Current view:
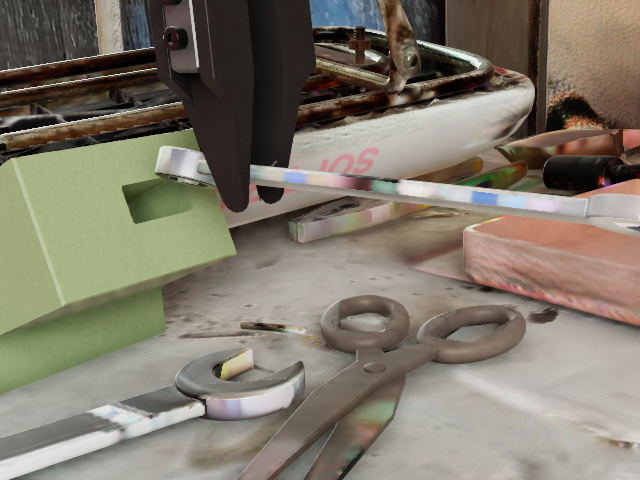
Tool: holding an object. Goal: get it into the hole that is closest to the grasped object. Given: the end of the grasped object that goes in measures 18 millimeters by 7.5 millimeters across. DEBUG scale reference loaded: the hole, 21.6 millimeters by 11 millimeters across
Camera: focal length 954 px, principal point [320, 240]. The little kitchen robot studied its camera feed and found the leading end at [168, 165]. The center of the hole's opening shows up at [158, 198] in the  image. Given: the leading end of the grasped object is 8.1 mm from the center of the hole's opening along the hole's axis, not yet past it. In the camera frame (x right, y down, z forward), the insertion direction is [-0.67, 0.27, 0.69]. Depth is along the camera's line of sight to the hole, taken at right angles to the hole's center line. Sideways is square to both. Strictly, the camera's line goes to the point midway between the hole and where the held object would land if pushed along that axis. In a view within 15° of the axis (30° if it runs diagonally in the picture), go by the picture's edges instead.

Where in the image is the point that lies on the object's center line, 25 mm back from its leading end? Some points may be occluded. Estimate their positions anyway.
[233, 173]
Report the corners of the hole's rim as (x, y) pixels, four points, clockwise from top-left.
[120, 185], [181, 173], [194, 209], [134, 224]
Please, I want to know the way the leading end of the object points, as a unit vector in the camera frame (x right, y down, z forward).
[-0.77, -0.12, 0.63]
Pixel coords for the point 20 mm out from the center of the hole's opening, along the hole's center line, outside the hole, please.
[201, 175]
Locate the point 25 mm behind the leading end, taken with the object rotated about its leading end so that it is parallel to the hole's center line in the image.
[223, 133]
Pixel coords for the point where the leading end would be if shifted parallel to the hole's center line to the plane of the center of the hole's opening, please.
[151, 175]
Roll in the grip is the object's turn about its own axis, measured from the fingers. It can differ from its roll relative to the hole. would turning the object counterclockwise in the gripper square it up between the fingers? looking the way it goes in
yes
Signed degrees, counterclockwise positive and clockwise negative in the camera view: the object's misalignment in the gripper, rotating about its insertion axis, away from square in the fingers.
-24°
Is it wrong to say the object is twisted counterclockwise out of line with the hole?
Yes
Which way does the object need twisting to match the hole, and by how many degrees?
Counterclockwise, 22°
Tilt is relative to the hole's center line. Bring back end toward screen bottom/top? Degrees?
Toward screen top, 23°
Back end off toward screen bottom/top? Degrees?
Toward screen bottom, 23°
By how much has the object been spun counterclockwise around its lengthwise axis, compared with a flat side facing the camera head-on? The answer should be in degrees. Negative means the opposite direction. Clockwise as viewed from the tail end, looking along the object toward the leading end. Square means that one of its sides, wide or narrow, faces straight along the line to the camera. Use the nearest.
-9
